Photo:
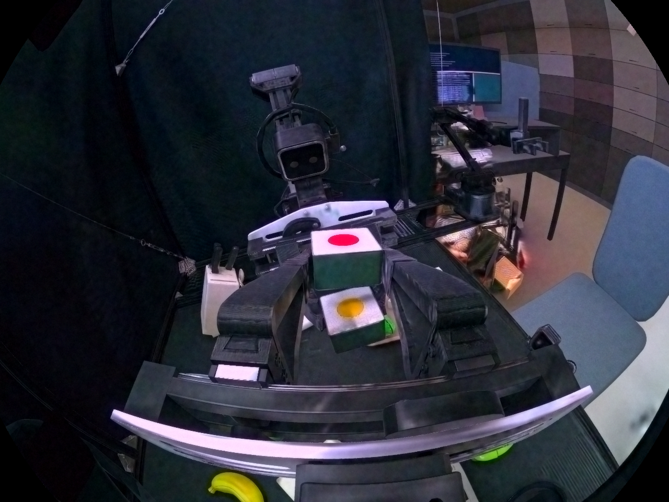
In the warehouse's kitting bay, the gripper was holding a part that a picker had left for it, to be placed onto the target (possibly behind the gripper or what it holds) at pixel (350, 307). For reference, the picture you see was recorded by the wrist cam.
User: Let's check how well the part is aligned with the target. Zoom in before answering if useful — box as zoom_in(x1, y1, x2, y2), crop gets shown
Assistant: zoom_in(300, 220, 450, 370)
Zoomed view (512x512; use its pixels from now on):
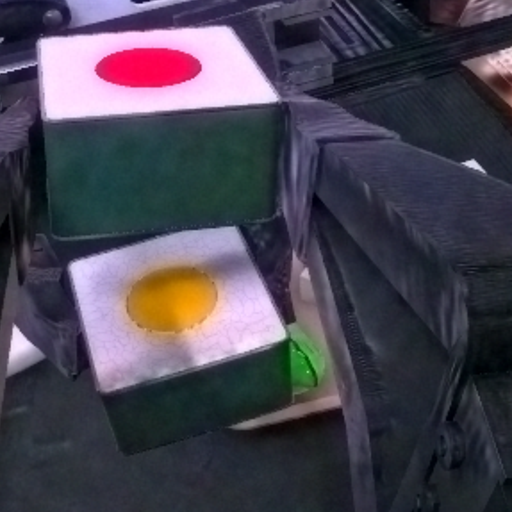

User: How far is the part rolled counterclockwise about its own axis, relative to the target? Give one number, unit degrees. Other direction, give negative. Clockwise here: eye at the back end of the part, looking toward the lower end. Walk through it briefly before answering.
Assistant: Across its lower end, its midline runs from [47, 187] to [251, 169]
Matched to the target, that would run from [47, 191] to [249, 166]
So it's rolled about 5° clockwise
Final answer: -5

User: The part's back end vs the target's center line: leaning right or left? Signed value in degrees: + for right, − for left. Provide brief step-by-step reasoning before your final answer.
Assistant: Lower end at [150, 178]
20 mm back along its center line: [148, 76]
If it were straight, that would be at [132, 87]
The difference has a component of 17.7 px right
At about 5.9 px/mm, that's 17.7 / 5.9 = 3.0 mm
Its back end leans asin(3.0 / 20) = 9° that way, so its lower end points left
Final answer: 9

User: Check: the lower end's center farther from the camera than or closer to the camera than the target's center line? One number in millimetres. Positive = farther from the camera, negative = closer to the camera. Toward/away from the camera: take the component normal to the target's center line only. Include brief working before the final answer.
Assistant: Lower end at [150, 178], target at [171, 297]
Gap along the axis ≈ 27.7 mm
Pushed straight on, it lands at [171, 284]
Its miss has a component of 13.1 px farther from the camera
Scale that way ≈ 3.58 px/mm
Offset = 13.1 / 3.58 = 3.7 mm
Final answer: 3.7

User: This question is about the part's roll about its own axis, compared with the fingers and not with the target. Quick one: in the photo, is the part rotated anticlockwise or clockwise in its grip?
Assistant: It's rotated anticlockwise in its grip.

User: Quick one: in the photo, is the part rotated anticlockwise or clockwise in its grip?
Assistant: It's rotated anticlockwise in its grip.

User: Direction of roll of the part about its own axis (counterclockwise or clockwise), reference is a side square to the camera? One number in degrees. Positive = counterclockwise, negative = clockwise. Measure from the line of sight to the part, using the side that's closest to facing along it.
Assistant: 8

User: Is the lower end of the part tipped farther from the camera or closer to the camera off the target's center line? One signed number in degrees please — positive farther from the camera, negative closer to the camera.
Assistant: -9

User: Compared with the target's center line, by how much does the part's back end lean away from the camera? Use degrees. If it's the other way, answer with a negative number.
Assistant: 9

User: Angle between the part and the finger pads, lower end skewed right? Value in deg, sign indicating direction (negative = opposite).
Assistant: 0

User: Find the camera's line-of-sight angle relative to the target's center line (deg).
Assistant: 44°
